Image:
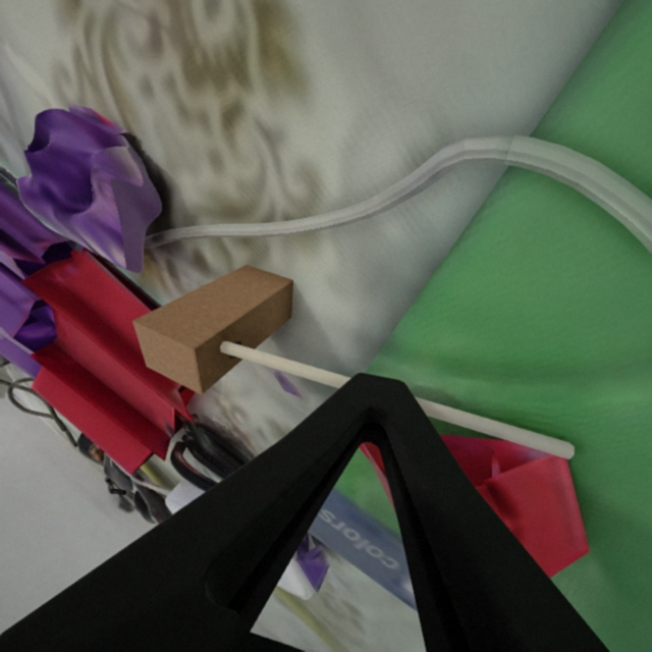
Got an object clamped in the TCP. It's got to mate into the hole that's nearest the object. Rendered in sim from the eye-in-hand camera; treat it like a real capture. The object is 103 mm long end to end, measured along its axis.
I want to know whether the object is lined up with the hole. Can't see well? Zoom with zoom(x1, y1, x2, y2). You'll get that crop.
zoom(190, 310, 330, 450)
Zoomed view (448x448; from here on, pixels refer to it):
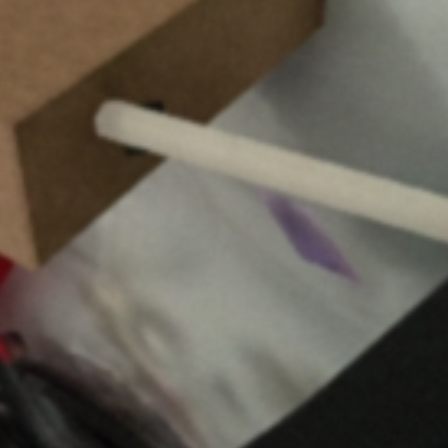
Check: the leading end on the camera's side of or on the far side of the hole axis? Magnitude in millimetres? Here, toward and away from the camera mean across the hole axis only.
camera's side, 9.2 mm
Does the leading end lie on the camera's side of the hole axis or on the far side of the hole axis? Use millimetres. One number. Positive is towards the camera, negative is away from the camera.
9.2
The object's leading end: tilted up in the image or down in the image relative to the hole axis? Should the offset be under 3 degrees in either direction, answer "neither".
down
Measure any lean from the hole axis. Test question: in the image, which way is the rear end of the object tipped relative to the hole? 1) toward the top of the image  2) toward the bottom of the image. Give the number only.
1
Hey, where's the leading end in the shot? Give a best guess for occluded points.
(104, 116)
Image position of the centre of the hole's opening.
(145, 128)
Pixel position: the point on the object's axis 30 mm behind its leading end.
(365, 195)
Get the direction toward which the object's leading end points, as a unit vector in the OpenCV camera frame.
[-0.94, -0.24, 0.25]
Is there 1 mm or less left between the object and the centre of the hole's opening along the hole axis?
yes
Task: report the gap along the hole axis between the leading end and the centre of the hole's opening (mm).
0.6 mm
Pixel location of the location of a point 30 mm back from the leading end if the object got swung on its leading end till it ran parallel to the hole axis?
(350, 224)
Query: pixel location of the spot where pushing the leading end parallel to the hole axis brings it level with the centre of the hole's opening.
(100, 114)
